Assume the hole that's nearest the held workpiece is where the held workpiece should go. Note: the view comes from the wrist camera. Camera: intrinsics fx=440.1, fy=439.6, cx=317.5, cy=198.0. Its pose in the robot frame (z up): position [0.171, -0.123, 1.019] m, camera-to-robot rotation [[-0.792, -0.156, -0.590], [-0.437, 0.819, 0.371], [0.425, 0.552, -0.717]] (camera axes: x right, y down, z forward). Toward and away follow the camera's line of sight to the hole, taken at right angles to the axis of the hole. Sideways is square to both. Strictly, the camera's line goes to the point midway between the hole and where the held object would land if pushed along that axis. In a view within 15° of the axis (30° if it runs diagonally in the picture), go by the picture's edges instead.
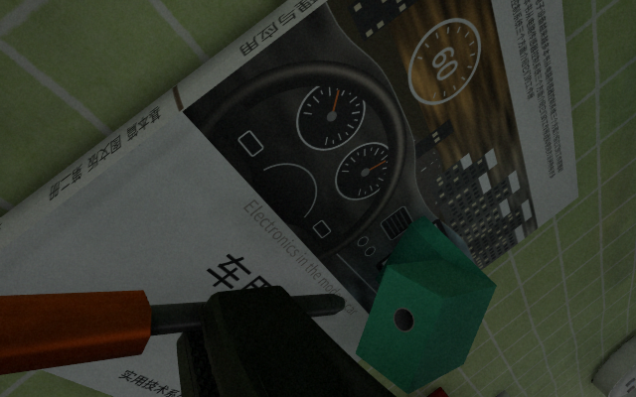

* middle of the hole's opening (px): [403, 319]
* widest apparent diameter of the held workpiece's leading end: 17 px
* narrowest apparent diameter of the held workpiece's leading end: 12 px
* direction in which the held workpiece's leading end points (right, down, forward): [0.70, 0.11, 0.71]
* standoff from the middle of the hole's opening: 29 mm
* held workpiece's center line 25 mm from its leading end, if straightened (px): [277, 315]
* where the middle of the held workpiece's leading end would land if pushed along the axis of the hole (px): [393, 292]
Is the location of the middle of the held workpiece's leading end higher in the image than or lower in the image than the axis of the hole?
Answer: higher
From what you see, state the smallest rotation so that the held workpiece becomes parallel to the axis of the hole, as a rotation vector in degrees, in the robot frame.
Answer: [0, -4, 1]
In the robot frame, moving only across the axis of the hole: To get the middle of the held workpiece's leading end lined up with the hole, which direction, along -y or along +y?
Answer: +y
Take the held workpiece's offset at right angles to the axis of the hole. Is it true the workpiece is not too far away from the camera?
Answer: No
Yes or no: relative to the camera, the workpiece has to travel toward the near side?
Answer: Yes
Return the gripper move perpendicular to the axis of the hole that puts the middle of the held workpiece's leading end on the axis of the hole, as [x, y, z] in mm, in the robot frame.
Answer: [-1.7, 4.3, 8.2]
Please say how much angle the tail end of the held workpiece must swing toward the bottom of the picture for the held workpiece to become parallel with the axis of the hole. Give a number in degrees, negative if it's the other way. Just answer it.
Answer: 4
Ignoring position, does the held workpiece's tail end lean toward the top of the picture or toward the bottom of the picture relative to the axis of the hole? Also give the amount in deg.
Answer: 4° up
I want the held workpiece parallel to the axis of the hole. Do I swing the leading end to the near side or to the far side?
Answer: far side
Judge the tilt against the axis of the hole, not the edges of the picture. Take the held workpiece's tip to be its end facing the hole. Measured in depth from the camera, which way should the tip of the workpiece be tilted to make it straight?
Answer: Away from the camera
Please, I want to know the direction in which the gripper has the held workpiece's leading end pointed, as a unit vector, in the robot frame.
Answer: [-0.99, 0.05, -0.15]
